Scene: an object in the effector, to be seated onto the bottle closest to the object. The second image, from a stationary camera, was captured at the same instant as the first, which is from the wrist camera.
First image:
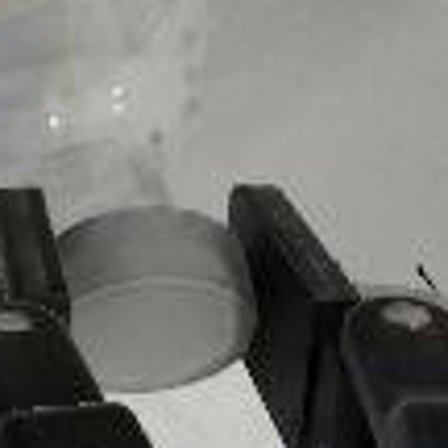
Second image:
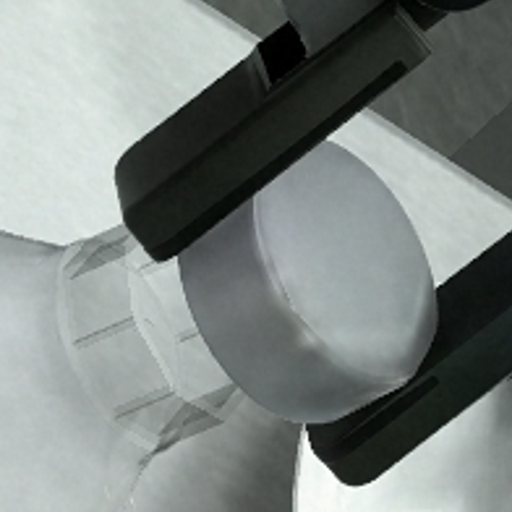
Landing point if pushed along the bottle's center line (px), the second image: x=211, y=325
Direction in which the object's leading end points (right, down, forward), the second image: [-0.72, 0.41, 0.56]
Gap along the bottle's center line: 7.5 mm
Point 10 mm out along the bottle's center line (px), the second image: x=264, y=282
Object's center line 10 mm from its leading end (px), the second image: x=335, y=265
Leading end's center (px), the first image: x=137, y=267
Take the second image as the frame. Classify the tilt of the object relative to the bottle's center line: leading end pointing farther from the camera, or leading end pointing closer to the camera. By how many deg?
8° farther
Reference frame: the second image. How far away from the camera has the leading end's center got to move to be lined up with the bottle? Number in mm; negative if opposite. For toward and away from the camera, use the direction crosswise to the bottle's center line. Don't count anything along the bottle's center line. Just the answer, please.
-4.0
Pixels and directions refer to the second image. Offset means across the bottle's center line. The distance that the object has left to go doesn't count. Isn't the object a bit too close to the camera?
No
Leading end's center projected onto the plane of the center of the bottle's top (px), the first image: x=123, y=228
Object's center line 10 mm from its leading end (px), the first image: x=146, y=329
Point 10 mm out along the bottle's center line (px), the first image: x=116, y=297
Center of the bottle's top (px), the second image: x=188, y=315
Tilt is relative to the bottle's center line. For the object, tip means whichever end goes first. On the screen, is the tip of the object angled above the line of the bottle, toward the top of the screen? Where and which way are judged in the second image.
No
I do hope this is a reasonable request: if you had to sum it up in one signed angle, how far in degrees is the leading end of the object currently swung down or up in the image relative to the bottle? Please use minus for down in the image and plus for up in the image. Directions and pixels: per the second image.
-4°
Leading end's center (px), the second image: x=267, y=300
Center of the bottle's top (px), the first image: x=99, y=244
